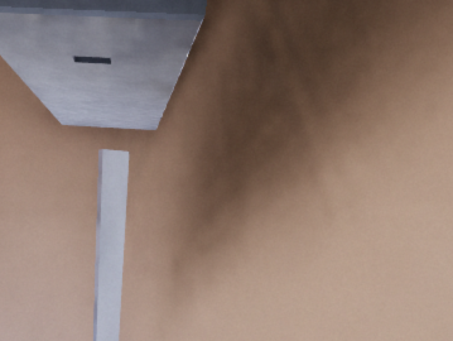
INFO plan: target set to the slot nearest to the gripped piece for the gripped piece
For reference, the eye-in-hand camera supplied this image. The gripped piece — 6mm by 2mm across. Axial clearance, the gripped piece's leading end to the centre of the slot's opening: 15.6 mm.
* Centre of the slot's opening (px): (92, 60)
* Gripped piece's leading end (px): (114, 150)
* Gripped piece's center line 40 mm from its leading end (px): (106, 332)
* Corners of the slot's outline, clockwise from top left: (72, 56), (110, 57), (111, 64), (74, 62)
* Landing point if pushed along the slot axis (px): (120, 61)
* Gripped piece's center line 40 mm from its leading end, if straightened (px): (101, 333)

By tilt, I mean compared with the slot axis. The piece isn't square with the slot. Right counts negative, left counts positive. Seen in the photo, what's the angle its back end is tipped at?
-2°

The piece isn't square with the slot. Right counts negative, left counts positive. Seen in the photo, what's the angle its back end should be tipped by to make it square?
2°

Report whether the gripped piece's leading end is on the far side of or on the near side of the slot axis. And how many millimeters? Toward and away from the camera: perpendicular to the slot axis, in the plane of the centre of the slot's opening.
Near side, 1 mm

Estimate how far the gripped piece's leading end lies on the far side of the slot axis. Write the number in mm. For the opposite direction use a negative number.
-1

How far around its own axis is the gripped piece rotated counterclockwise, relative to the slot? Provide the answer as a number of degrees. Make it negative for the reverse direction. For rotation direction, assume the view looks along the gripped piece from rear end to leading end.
-29

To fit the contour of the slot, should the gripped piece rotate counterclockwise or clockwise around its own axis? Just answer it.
Counterclockwise

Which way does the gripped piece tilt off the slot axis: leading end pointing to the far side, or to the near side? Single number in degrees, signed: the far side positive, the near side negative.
-1

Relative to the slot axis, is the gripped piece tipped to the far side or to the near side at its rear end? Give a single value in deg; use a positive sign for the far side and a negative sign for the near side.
1

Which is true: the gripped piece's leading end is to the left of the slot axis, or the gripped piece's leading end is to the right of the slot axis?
Right

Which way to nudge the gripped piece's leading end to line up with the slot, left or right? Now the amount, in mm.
Left, 5 mm
